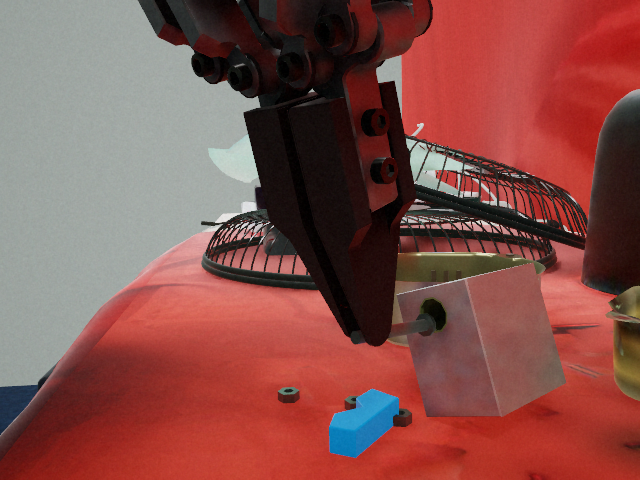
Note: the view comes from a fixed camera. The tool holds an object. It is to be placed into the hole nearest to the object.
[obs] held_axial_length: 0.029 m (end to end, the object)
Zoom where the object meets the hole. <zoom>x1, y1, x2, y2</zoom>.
<zoom>370, 270, 480, 380</zoom>
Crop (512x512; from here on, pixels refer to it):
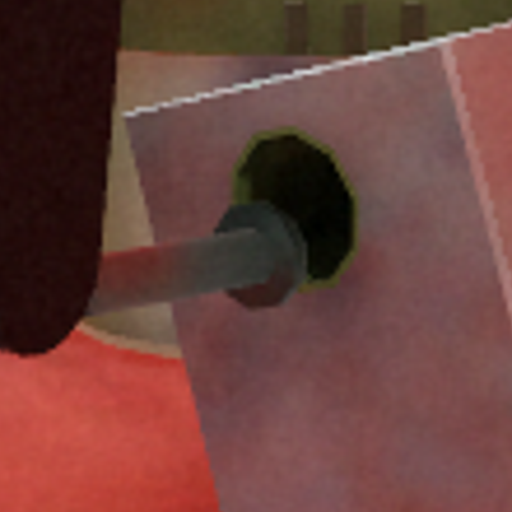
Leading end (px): (278, 251)
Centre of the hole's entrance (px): (293, 209)
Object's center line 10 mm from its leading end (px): (167, 272)
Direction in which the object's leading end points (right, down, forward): [0.75, -0.02, 0.66]
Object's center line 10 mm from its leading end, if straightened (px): (166, 285)
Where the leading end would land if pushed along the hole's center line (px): (297, 246)

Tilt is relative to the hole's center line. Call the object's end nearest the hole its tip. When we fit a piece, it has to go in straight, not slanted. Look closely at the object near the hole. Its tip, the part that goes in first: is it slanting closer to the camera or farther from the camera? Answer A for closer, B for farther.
B

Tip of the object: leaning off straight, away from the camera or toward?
Away

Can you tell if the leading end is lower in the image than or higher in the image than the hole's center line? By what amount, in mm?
2.1 mm lower

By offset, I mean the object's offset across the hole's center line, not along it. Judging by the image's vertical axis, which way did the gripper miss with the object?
Down

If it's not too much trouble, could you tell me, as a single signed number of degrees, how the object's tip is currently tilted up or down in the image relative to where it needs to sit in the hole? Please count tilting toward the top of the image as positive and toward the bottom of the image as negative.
-4°

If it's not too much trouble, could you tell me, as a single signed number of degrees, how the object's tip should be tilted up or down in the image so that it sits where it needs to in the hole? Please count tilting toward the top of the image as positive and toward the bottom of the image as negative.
+4°
